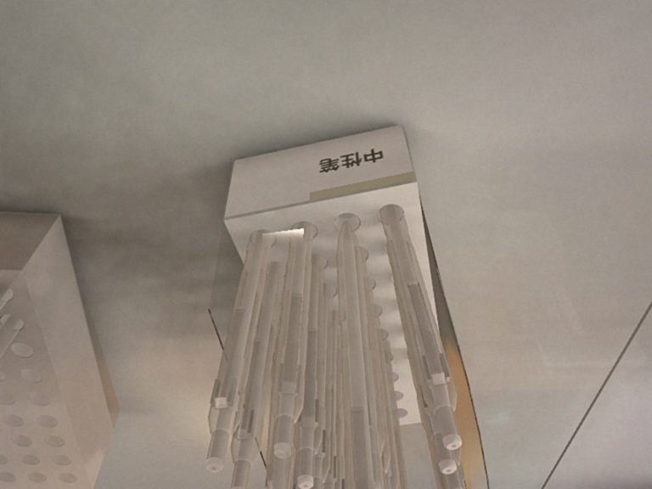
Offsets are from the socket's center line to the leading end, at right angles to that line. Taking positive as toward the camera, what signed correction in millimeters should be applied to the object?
-3 mm

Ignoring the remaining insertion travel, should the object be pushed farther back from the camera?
Yes.

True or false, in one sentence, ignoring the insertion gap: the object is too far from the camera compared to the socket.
False, it is not too far from the camera.
